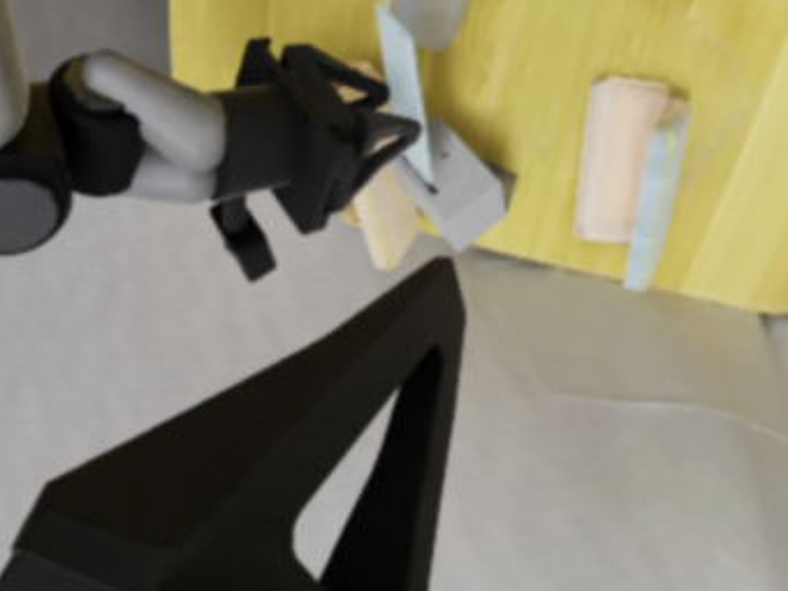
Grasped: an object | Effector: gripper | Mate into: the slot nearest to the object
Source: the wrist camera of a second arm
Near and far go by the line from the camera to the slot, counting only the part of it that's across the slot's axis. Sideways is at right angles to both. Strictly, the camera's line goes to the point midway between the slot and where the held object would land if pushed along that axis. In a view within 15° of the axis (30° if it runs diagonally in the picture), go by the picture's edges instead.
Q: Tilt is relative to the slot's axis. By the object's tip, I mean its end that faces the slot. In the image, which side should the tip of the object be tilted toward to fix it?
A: Right
